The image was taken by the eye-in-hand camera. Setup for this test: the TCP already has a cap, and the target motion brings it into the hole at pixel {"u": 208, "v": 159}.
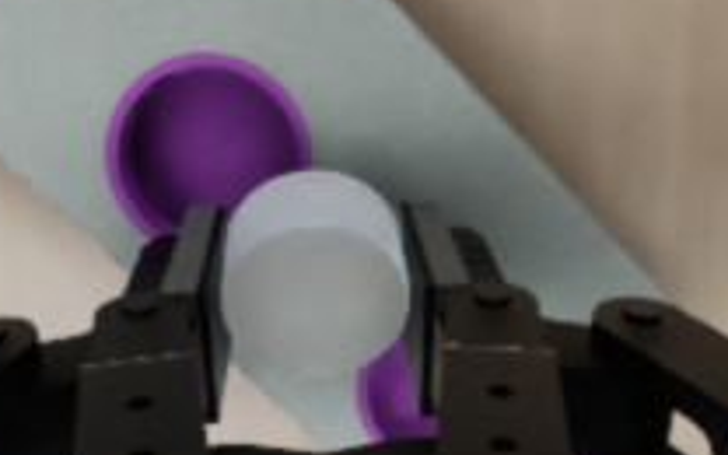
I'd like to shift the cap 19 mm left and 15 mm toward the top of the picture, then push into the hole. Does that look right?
Not yet. Swing the cap's back end 19° toward the top of the picture, pivoting on its leading end. Then make that move, and guide it straight in.
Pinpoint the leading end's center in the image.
(313, 249)
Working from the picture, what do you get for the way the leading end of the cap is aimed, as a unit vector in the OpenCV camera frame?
[-0.04, -0.57, 0.82]
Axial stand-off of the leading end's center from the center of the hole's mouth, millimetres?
Unclear from nearly end-on: roughly 0 to 12 mm. A look from the side would help.
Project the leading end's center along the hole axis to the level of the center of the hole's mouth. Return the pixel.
(313, 240)
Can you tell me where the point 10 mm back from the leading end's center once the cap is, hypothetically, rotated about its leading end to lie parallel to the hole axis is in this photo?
(314, 262)
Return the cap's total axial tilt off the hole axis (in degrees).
19°
